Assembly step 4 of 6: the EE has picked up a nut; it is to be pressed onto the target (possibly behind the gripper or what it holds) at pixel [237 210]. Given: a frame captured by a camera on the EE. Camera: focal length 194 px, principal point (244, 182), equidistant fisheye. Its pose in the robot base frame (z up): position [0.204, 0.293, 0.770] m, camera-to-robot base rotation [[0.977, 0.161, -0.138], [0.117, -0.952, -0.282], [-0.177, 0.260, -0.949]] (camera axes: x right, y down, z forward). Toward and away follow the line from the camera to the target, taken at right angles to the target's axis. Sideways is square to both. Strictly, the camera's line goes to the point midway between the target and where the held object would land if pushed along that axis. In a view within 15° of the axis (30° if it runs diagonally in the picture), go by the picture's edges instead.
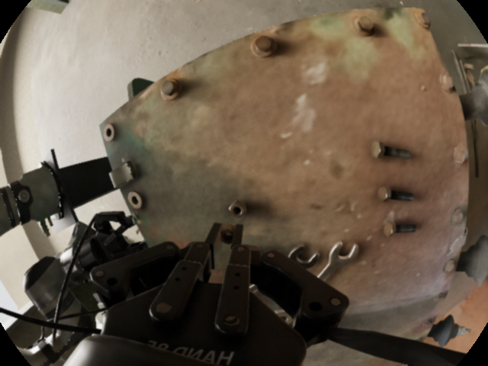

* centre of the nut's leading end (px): (229, 231)
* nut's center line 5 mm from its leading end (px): (228, 234)
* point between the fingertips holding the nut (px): (228, 234)
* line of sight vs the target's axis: 26 degrees
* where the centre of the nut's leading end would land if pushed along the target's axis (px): (235, 218)
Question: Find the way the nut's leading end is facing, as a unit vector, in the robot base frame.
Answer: [-0.13, 0.08, -0.99]
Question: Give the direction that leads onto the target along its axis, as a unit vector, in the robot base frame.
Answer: [0.00, 0.00, -1.00]
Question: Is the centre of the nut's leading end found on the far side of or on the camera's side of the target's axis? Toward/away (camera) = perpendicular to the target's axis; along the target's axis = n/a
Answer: far side
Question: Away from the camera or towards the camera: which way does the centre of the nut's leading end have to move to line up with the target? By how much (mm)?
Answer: towards, 8 mm
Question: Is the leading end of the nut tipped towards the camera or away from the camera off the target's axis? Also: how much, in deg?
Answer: Unclear from this view: probably between 23 degrees towards and 6 degrees away. A closer look or another angle would help.
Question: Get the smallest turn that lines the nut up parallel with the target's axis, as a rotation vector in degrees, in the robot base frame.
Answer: [-5, -7, 0]
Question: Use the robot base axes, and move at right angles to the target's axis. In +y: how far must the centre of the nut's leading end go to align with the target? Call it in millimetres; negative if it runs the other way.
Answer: +8
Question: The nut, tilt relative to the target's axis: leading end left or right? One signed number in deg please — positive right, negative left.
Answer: -8
